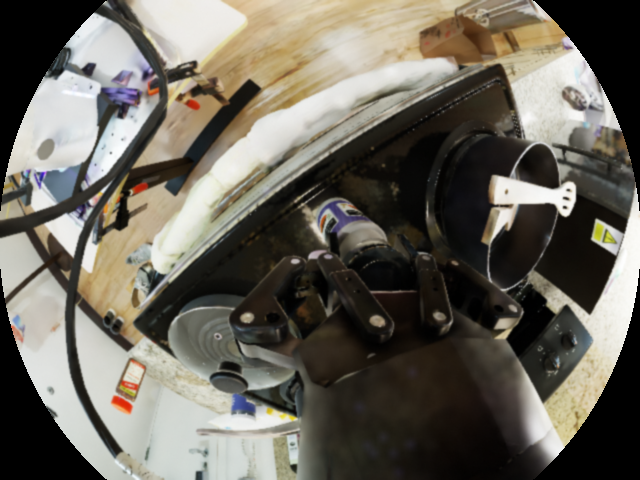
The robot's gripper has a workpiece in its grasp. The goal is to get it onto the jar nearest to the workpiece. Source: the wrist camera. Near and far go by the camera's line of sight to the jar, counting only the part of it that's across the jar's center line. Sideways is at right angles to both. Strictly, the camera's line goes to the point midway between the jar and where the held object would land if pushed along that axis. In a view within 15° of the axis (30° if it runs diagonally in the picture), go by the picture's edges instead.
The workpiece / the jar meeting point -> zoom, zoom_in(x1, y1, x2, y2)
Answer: zoom_in(310, 230, 430, 350)
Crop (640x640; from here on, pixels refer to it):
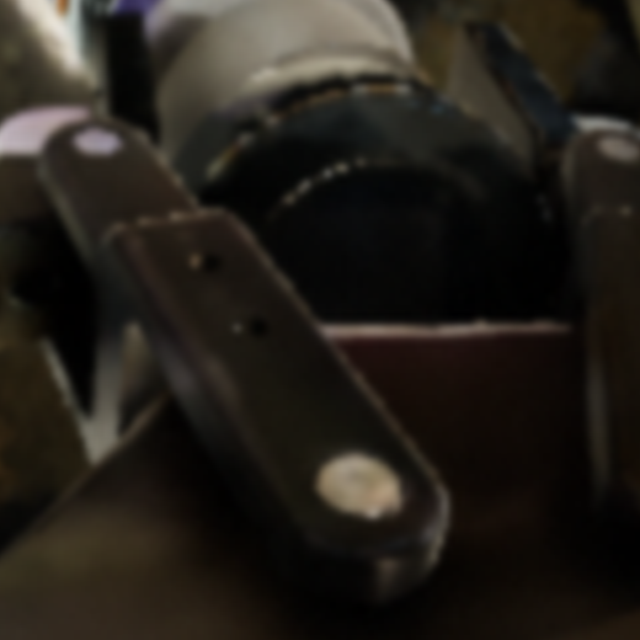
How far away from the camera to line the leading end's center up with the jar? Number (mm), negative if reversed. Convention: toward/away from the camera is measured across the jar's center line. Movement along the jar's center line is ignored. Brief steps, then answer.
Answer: Leading end at (330, 235), jar at (322, 172)
Gap along the axis ≈ 15.5 mm
Pushed straight on, it lands at (287, 175)
Its miss has a component of 17.8 px nearer to the camera
Scale that way ≈ 5.8 px/mm
Offset = 17.8 / 5.8 = 3.1 mm
Final answer: 3.1
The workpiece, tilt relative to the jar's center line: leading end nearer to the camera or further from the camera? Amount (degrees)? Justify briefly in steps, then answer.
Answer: Leading end at (330, 235)
20 mm back along its center line: (369, 290)
If it were straight, that would be at (395, 329)
The difference has a component of 39.8 px nearer to the camera
At about 6.32 px/mm, that's 39.8 / 6.32 = 6.3 mm
Its rear end leans asin(6.3 / 20) = 18° that way, so its leading end points further from the camera
Final answer: 18° further
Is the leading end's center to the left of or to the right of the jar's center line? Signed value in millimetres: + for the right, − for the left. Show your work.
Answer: Leading end at (330, 235), jar at (322, 172)
Gap along the axis ≈ 15.5 mm
Pushed straight on, it lands at (287, 175)
Its miss has a component of 29.6 px to the left
Scale that way ≈ 7.33 px/mm
Offset = 29.6 / 7.33 = 4.0 mm
Final answer: -4.0
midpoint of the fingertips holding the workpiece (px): (293, 73)
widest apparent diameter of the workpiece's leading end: 355 px
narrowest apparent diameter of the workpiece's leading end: 325 px
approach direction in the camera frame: [-0.18, -0.40, 0.90]
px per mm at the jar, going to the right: 7.3
